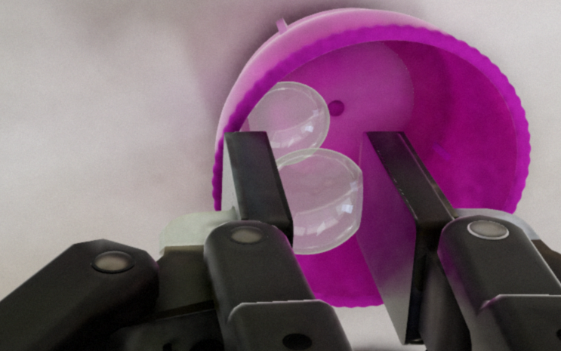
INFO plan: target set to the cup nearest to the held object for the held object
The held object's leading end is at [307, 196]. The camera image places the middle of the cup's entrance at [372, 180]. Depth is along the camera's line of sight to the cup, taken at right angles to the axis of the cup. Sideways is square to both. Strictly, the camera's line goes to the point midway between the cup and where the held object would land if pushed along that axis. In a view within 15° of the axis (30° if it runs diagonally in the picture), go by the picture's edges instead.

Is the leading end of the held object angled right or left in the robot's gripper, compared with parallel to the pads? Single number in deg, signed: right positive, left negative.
0
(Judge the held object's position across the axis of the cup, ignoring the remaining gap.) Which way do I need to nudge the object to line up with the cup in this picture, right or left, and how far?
Right, 12.0 mm
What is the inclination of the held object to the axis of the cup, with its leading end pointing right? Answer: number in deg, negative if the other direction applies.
0
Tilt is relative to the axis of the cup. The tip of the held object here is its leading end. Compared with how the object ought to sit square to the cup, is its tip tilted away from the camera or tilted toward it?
Away from the camera
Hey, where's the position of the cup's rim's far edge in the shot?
[416, 288]
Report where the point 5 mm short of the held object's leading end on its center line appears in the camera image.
[311, 208]
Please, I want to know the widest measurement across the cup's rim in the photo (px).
300
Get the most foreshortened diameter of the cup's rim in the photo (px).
249
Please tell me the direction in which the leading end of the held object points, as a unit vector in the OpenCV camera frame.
[-0.02, -0.43, 0.90]
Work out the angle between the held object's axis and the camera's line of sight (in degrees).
28
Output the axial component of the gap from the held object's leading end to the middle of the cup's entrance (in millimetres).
1.8
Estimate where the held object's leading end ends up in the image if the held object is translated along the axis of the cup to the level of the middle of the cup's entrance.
[305, 191]
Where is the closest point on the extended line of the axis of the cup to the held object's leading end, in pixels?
[374, 184]
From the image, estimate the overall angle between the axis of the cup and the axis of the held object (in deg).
4
